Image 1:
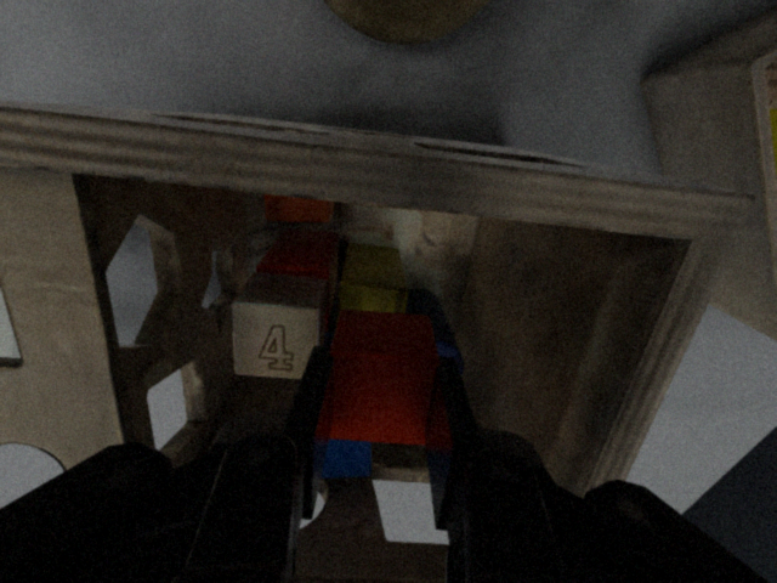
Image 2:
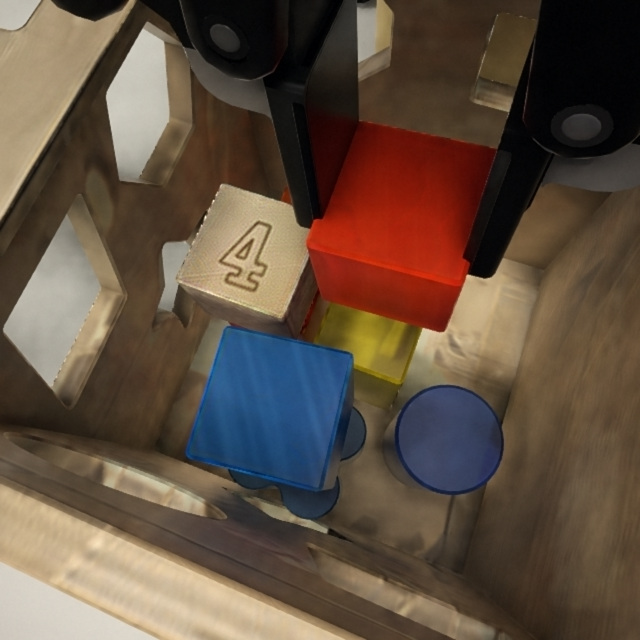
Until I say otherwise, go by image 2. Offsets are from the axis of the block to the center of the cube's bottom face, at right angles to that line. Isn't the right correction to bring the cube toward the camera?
Yes

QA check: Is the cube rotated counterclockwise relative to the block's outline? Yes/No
Yes

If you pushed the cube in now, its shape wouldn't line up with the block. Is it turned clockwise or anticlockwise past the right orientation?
It's turned anticlockwise past it.

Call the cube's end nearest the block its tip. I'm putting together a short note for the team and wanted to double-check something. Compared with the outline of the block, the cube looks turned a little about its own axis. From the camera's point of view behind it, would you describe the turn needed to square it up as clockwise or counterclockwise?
Clockwise

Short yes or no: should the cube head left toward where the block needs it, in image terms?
Yes

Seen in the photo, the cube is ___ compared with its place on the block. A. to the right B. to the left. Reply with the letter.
A

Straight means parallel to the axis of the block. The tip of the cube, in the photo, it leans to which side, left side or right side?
right
